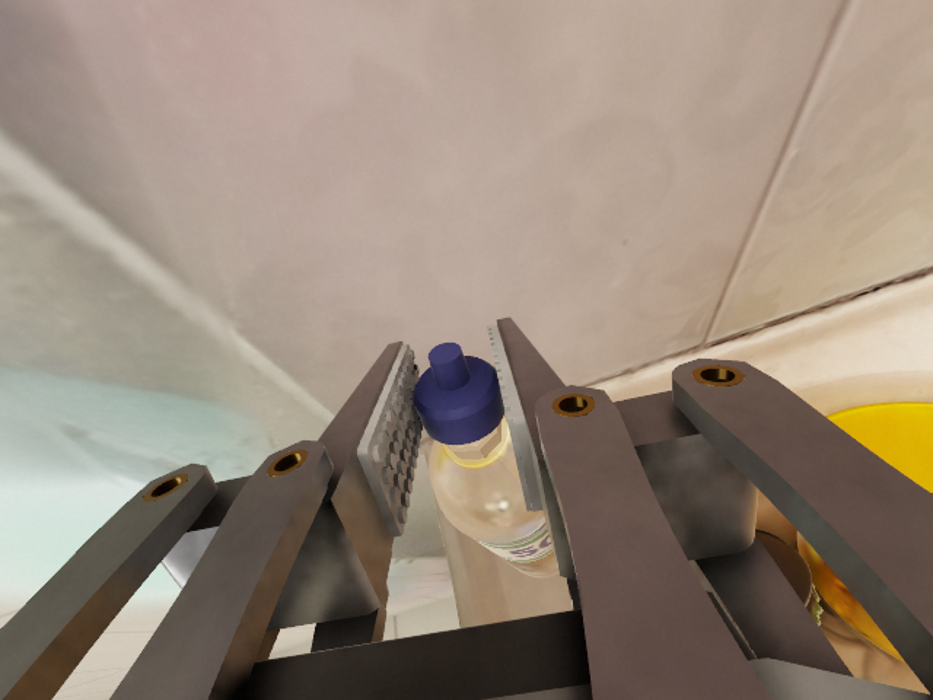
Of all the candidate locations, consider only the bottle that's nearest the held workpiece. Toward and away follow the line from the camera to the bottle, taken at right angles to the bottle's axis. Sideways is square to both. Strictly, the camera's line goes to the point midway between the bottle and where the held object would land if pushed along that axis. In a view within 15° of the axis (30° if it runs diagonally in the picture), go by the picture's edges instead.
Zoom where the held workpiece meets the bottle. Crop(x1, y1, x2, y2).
crop(380, 320, 570, 510)
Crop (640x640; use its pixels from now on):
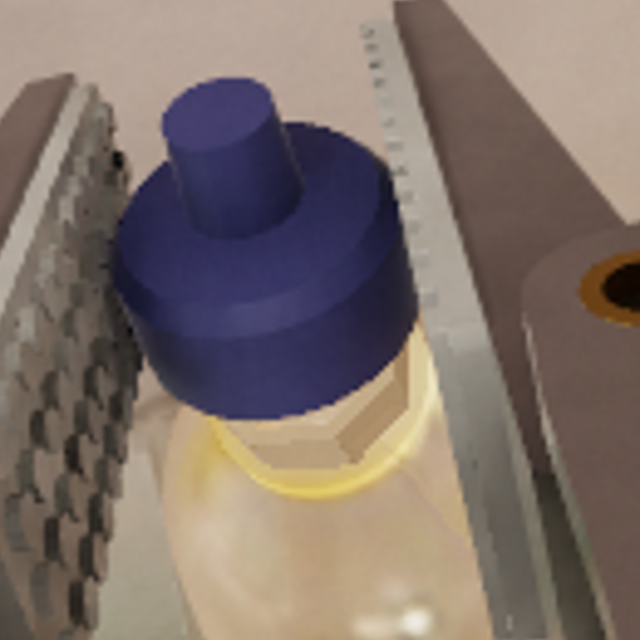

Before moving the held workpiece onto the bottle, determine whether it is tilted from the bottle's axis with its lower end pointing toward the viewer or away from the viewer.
toward

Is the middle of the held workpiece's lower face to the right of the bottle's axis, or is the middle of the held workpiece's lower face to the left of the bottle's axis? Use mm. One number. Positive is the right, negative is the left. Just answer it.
0.6

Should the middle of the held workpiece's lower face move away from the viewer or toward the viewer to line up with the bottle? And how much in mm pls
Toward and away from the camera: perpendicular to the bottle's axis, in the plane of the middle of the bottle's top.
toward, 0.3 mm

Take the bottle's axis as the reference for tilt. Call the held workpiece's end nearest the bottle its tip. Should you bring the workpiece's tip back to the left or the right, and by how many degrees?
The right, 9.5°

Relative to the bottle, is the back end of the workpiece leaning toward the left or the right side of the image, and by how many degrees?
Toward the right side, 9.5 degrees

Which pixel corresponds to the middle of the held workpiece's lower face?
(280, 305)

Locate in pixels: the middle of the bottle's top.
(296, 344)

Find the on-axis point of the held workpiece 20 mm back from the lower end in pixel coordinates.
(223, 131)

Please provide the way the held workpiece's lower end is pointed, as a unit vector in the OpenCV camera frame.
[0.22, 0.78, 0.59]

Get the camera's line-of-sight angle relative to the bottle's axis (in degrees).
29.7 degrees

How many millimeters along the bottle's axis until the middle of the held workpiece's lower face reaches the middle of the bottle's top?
6.8 mm

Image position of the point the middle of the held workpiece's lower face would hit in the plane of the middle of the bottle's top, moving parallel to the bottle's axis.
(301, 338)

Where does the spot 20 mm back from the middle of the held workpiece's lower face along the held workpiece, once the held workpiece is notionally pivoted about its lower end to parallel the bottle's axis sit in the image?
(206, 185)

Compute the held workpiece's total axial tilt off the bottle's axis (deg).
15.7 degrees
